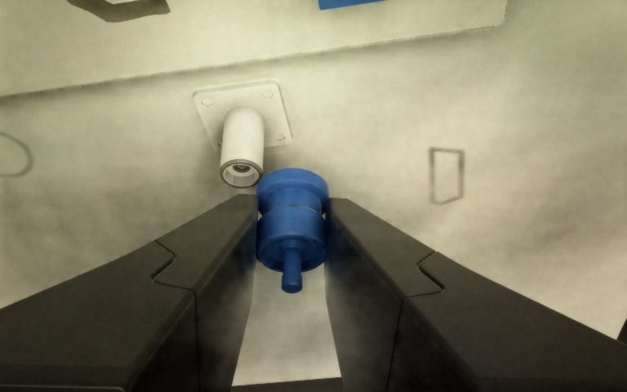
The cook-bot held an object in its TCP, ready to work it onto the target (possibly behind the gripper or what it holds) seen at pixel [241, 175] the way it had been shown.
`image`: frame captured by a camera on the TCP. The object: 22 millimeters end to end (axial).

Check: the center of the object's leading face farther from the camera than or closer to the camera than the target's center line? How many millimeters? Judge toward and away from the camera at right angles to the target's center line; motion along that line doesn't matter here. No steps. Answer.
Farther, 2.3 mm
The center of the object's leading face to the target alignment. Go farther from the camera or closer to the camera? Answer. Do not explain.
Closer
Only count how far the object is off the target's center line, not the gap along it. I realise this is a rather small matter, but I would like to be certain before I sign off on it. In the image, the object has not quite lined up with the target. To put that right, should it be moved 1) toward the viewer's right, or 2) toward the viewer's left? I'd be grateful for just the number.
2
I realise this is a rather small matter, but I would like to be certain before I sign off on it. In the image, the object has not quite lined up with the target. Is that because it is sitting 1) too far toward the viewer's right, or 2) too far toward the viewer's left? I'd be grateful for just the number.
1
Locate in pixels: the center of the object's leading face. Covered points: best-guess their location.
(292, 190)
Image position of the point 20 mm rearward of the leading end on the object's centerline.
(291, 278)
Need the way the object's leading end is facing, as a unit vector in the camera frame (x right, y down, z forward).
[-0.02, -0.78, 0.63]
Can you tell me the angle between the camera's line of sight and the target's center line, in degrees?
50°
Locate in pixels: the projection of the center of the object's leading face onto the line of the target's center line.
(240, 181)
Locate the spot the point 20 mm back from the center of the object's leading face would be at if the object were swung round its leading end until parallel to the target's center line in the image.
(292, 278)
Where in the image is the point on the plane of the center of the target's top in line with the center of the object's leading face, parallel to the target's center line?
(292, 185)
